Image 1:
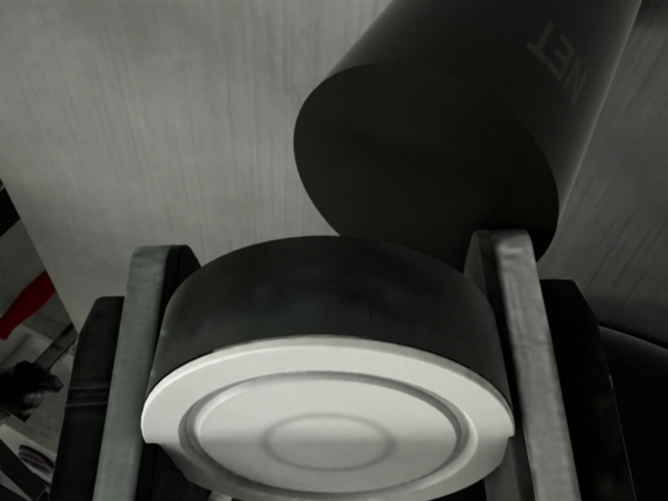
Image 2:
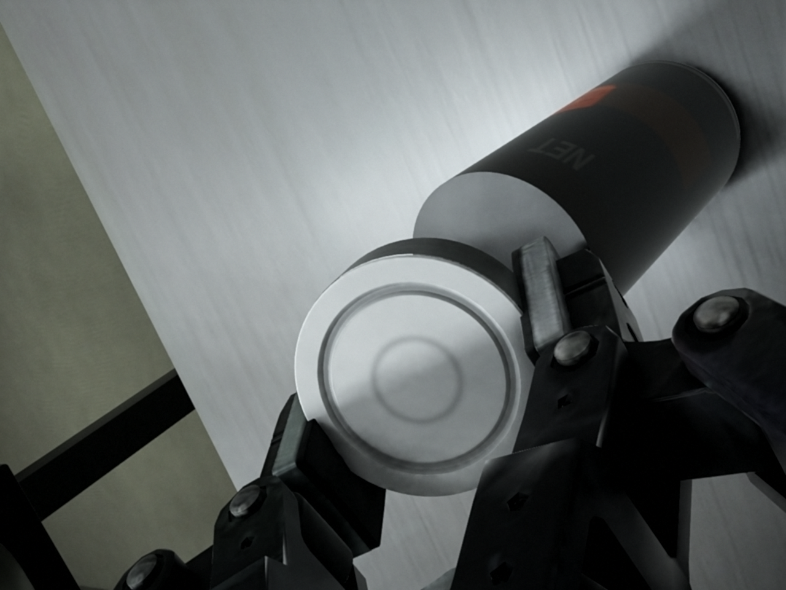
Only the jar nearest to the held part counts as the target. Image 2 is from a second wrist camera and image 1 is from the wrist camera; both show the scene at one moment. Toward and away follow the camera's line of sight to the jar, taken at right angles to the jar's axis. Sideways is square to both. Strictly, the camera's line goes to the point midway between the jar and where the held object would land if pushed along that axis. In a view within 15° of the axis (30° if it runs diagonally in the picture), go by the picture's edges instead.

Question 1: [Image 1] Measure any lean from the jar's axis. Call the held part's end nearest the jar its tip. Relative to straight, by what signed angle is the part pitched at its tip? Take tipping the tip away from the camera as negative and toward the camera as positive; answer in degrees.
-9°
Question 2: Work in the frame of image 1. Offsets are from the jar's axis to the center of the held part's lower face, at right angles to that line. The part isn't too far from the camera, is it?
Yes, it is.
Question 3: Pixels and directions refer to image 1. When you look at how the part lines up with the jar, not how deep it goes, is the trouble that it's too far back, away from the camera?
Yes
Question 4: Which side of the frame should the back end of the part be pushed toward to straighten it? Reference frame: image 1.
Left
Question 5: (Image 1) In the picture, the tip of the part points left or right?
left
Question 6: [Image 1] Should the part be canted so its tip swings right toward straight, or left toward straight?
Right
